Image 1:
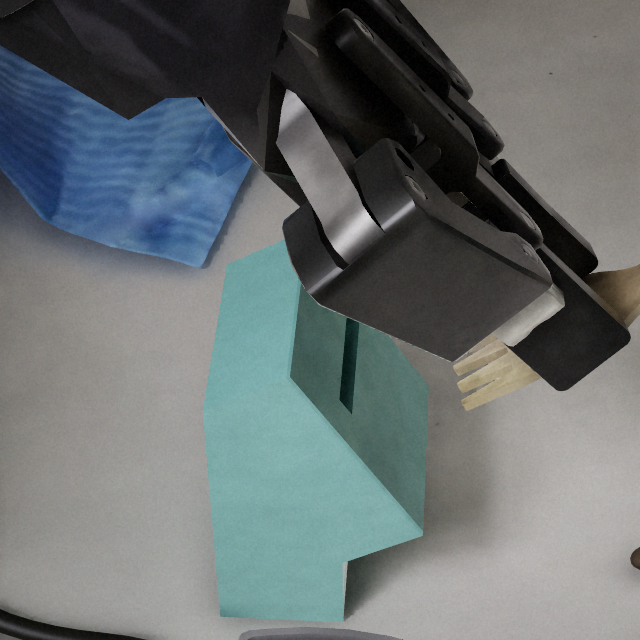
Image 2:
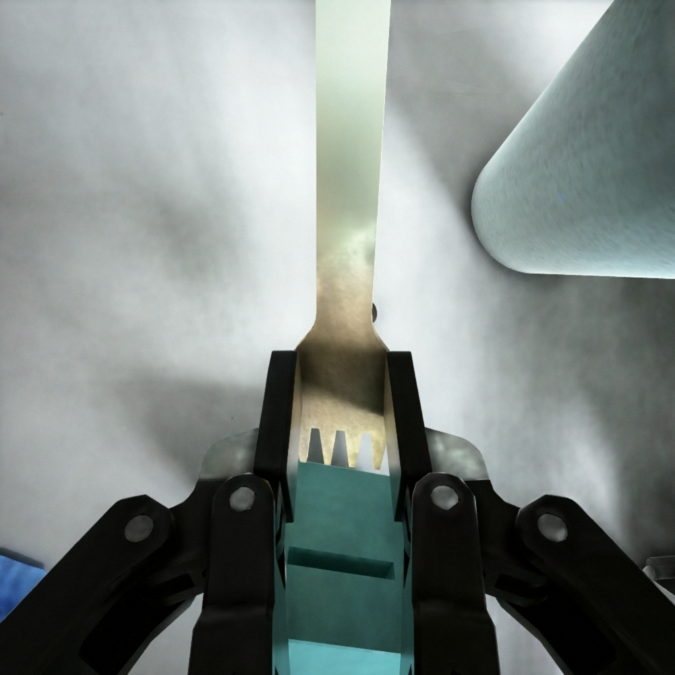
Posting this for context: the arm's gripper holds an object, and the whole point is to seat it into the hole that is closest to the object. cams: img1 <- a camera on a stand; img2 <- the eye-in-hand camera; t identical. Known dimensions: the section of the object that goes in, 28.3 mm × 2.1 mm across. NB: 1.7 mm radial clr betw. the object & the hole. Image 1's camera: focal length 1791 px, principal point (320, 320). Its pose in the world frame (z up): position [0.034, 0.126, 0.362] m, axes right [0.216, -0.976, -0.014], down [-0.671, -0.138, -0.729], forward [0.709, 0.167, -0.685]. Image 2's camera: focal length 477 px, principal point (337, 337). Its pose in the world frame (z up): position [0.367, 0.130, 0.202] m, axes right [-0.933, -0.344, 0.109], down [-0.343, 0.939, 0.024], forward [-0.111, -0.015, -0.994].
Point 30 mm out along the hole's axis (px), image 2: (369, 495)
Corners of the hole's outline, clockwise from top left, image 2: (288, 546), (393, 562), (395, 580), (287, 563)
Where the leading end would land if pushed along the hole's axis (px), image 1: (397, 402)
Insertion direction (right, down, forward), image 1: [-0.85, 0.34, 0.41]
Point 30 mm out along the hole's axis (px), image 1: (461, 314)
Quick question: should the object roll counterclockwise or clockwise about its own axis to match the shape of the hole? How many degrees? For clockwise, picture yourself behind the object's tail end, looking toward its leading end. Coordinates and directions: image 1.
Counterclockwise, 7°
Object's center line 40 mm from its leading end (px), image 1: (607, 303)
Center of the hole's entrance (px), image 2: (341, 563)
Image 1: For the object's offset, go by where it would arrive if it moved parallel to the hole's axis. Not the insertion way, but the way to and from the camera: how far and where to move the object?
17.7 mm closer to the camera
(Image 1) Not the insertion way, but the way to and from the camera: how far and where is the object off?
17.7 mm too far from the camera
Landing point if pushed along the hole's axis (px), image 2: (328, 498)
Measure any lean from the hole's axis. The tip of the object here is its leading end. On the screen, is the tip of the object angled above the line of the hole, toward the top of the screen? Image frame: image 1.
No
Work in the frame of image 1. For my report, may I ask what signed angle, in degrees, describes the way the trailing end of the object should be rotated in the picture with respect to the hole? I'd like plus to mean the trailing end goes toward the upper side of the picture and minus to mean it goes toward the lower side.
-6°
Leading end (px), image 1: (457, 379)
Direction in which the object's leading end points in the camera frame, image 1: [-0.86, 0.46, 0.22]
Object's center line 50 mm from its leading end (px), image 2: (343, 319)
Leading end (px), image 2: (340, 463)
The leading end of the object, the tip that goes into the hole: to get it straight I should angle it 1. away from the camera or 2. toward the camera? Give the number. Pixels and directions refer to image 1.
1
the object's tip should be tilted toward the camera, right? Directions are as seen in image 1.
no
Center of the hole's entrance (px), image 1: (349, 358)
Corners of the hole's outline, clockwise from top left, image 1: (347, 305), (359, 320), (352, 414), (339, 399)
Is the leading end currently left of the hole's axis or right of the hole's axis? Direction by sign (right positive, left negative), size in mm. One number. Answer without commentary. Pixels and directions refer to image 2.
-10.7
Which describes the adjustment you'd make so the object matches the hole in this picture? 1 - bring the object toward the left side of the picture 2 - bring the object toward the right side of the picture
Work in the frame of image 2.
2
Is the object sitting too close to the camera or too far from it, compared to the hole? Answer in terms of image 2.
Too far
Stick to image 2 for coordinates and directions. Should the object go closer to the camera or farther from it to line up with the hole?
Closer
